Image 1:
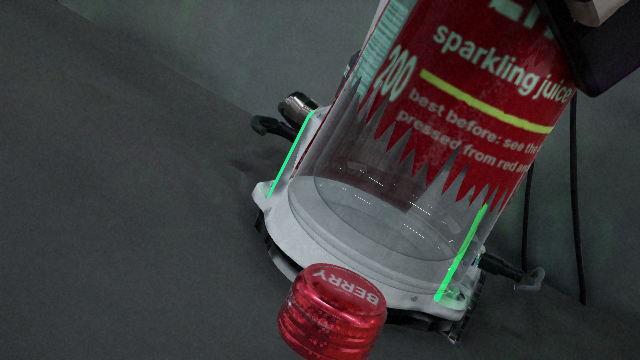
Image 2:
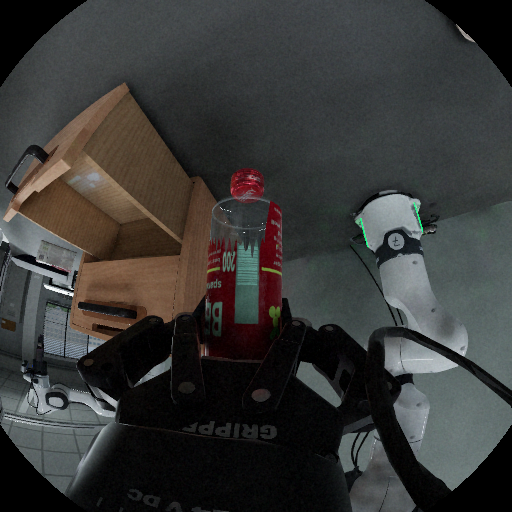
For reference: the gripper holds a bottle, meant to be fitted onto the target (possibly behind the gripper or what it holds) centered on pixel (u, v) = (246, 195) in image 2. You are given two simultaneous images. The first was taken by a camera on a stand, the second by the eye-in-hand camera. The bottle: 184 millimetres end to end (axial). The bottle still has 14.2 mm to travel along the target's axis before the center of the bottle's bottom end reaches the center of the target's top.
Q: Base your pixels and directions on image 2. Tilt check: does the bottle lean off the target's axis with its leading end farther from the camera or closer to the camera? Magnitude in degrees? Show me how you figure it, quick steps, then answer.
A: If it were straight, the bottle would be seen about 56° from end-on
It's seen about 61° from end-on
Its rear end leans 61 - 56 = 5° farther from the camera, so its leading end points closer to the camera
Final answer: 5° closer
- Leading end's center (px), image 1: (368, 242)
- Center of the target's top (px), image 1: (346, 285)
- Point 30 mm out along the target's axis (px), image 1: (390, 193)
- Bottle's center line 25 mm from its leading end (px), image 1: (412, 165)
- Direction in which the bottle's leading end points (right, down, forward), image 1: [-0.45, 0.84, 0.31]
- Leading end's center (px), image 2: (246, 210)
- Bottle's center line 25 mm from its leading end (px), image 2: (245, 239)
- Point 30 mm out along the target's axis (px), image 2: (245, 227)
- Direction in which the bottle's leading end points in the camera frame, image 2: [0.02, -0.96, 0.29]
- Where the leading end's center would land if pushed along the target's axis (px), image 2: (247, 195)
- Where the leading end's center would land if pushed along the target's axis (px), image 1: (348, 285)

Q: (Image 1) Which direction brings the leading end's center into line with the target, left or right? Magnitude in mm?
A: 0.3 mm left

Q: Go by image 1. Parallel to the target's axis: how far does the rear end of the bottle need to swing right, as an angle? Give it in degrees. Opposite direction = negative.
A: -4

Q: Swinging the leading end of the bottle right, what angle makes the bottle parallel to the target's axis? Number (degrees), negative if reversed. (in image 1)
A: 4
